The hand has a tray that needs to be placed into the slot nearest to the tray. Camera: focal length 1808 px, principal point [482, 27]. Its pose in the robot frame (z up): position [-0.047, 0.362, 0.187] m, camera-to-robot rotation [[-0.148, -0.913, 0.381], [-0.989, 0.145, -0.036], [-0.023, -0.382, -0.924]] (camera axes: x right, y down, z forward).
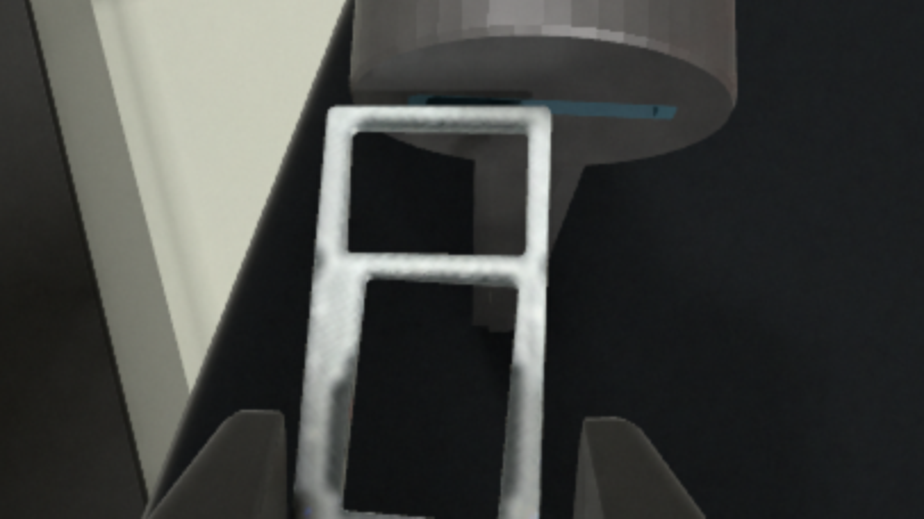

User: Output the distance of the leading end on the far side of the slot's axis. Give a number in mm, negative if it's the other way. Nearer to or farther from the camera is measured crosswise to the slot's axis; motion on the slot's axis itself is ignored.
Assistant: -5.2
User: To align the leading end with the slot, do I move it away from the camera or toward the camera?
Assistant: Away
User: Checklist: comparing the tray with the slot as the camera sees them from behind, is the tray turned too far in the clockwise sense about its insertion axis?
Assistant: No
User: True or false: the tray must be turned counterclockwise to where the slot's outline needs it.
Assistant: False
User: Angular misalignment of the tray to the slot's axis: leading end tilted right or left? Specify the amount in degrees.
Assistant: 0 degrees
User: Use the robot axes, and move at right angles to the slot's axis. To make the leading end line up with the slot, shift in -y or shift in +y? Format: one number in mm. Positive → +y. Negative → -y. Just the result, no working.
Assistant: -6.6
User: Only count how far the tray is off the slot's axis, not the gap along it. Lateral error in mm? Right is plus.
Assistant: -6.9 mm
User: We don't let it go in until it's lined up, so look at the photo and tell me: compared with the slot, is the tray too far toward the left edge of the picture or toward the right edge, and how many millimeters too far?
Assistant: Toward the left edge, 6.9 mm
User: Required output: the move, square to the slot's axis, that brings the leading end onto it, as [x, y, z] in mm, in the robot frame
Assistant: [-1.2, -6.6, -5.4]
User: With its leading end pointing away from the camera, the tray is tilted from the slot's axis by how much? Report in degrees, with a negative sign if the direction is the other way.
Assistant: -2
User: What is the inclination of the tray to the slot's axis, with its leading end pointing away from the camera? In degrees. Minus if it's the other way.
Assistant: -2
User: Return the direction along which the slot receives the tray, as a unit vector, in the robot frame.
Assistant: [0.98, -0.18, 0.00]
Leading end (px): [439, 106]
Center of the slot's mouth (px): [542, 106]
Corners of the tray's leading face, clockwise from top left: [327, 102], [550, 105], [550, 111], [329, 108]
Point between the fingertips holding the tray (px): [431, 493]
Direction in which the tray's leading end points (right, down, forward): [0.04, -0.93, 0.35]
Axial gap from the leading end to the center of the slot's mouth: 2.1 mm
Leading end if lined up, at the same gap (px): [541, 136]
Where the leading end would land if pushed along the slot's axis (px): [440, 76]
